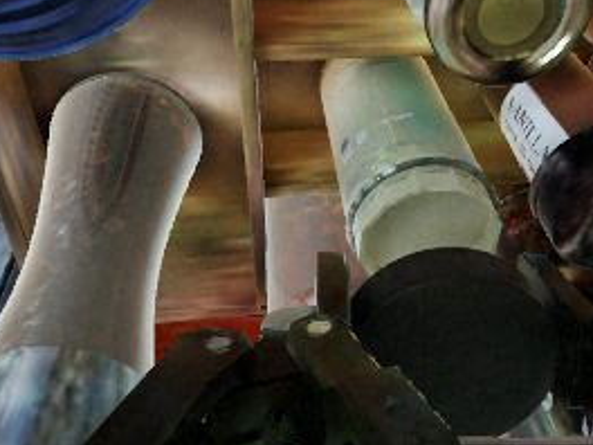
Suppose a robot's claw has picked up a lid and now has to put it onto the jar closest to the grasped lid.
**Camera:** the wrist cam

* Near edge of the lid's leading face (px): [412, 252]

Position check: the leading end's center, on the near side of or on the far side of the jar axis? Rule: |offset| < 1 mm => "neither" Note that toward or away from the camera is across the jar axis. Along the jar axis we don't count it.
Near side

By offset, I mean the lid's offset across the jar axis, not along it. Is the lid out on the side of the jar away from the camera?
No

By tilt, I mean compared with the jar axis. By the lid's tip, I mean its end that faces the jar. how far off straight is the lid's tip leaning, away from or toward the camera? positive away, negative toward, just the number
+14°

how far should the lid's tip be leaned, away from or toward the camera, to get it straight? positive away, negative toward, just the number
-14°
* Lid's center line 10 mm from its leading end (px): [450, 364]
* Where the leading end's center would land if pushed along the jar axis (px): [407, 228]
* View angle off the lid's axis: 41°
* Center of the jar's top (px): [430, 242]
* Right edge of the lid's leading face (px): [541, 304]
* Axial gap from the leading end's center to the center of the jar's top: 37.9 mm
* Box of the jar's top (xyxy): [358, 186, 500, 291]
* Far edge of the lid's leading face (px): [466, 408]
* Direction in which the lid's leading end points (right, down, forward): [-0.06, -0.37, 0.93]
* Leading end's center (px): [441, 335]
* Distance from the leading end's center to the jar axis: 9.9 mm
